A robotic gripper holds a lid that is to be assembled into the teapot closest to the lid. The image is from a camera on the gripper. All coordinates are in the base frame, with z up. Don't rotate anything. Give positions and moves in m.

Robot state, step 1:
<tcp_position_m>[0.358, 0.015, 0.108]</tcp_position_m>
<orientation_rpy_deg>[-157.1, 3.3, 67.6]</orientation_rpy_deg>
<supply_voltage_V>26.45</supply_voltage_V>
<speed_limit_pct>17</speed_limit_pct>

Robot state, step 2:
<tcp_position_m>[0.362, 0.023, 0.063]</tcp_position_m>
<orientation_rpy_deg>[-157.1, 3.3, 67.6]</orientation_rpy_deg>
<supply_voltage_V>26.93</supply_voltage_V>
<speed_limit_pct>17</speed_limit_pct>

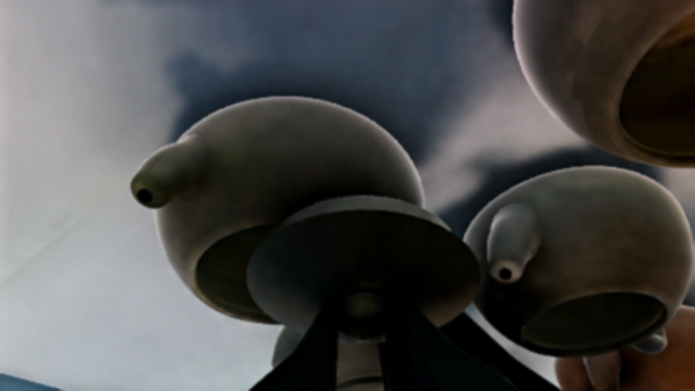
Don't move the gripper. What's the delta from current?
[0.000, 0.000, 0.000]

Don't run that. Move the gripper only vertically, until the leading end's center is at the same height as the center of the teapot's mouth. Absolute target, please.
[0.362, 0.023, 0.059]

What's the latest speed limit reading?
17%
